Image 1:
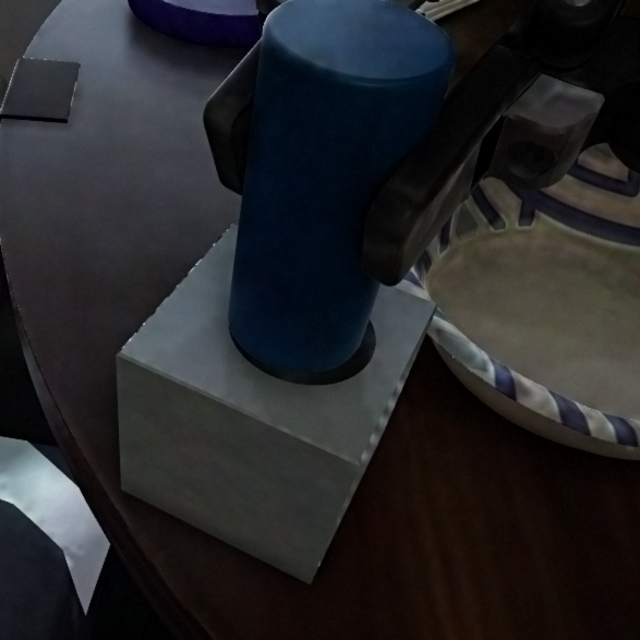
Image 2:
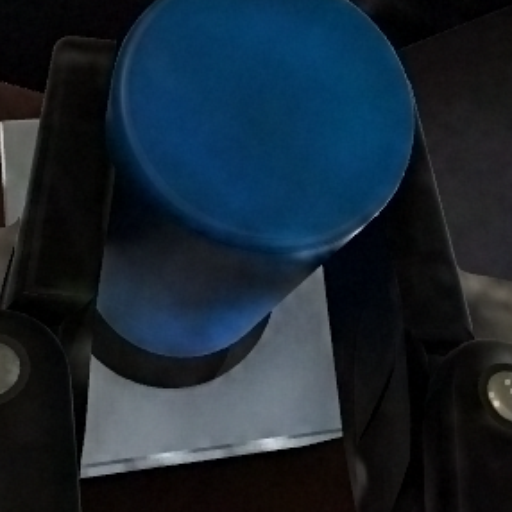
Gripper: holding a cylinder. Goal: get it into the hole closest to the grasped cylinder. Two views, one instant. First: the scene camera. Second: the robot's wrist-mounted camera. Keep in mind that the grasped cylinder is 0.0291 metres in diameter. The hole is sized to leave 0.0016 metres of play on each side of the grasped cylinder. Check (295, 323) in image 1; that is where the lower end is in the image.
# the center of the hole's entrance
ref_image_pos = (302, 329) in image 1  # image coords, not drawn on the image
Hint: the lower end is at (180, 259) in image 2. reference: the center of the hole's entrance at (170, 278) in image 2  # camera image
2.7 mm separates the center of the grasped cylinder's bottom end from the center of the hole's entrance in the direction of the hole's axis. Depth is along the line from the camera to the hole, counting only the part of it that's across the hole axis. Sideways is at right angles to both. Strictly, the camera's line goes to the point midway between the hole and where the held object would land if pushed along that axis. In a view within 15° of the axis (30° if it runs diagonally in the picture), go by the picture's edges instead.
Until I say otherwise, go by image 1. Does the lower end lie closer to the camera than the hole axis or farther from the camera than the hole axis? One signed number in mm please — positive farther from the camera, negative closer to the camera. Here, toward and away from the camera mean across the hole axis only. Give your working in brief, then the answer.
Image 1: lower end at (295, 323), hole at (302, 329)
Image 2: lower end at (180, 259), hole at (170, 278)
Let g be the gap along the axis, d the offset away from image 1's camera, and s the offset to the right in image 1
s ≈ -1.9 mm
In image 1 it looks 0.8 mm out along the axis: 0.73 g + 0.68 d + 0.01 s = 0.8
In image 2 it looks 3.1 mm out along the axis: 0.25 g - 0.61 d - 0.75 s = 3.1
Solving: g = 2.7 mm, d = -1.7 mm
So: -1.7
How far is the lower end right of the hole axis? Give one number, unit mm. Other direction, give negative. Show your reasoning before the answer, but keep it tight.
Lower end at (295, 323), hole at (302, 329)
Gap along the axis ≈ 2.7 mm
Pushed straight in, it lands at (293, 332)
Its miss has a component of 8.6 px left
Scale that way ≈ 4.62 px/mm
Offset = 8.6 / 4.62 = 1.9 mm
So: -1.9
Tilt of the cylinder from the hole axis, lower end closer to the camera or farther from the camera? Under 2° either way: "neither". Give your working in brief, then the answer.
If it were straight, the cylinder would be seen about 47° from end-on
It's seen about 47° from end-on
Its tail end leans 47 - 47 = 0°
So: neither
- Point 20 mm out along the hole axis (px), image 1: (320, 256)
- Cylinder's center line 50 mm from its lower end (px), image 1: (346, 98)
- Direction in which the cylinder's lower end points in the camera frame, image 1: [-0.09, 0.61, 0.79]
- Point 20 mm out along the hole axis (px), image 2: (190, 244)
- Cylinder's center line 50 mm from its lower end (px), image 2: (247, 137)
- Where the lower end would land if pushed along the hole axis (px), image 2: (178, 264)
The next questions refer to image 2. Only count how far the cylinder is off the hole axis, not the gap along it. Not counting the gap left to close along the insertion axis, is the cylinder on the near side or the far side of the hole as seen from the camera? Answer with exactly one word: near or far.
far
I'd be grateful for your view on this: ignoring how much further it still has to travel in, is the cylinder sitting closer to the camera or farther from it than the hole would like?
farther
